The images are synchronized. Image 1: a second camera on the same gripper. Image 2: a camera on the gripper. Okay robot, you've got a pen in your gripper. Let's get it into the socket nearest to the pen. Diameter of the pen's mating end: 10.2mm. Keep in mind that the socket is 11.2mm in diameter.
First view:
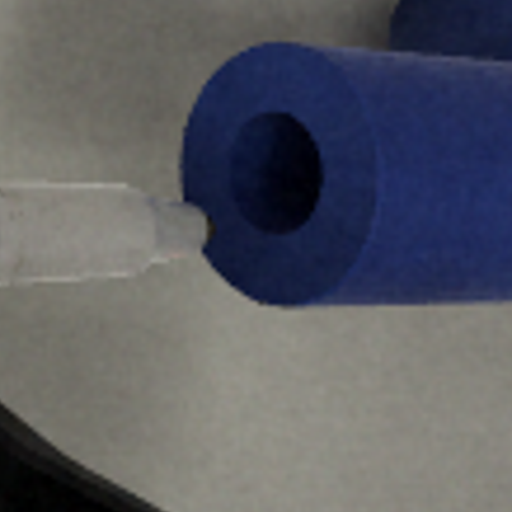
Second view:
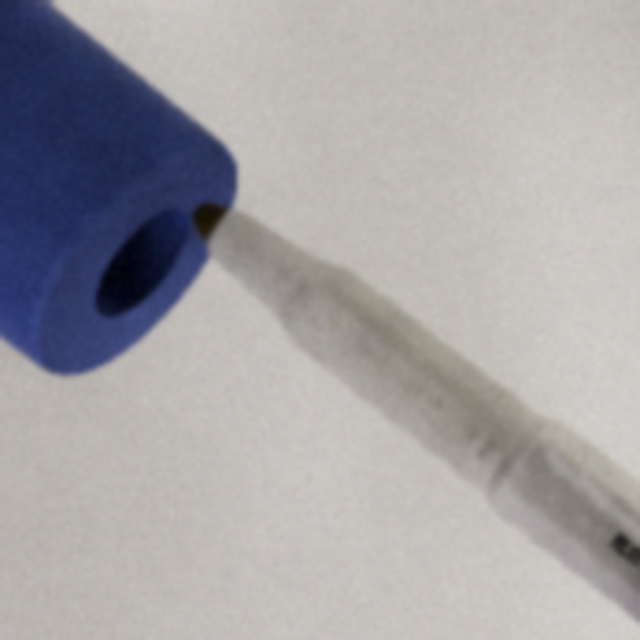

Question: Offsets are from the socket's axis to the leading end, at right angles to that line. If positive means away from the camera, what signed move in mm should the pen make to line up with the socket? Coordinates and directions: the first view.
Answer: -6 mm
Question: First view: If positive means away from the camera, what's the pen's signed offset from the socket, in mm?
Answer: +6 mm
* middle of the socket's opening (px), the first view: (274, 172)
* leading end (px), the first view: (209, 228)
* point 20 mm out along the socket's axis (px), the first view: (124, 167)
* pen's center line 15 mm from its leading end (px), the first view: (95, 230)
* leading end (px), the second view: (198, 210)
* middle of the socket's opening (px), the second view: (143, 263)
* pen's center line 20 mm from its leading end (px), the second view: (408, 373)
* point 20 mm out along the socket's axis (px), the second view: (348, 419)
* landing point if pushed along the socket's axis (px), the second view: (170, 189)
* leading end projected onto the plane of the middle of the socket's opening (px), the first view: (226, 228)
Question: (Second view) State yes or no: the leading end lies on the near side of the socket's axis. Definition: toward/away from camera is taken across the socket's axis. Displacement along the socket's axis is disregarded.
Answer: yes
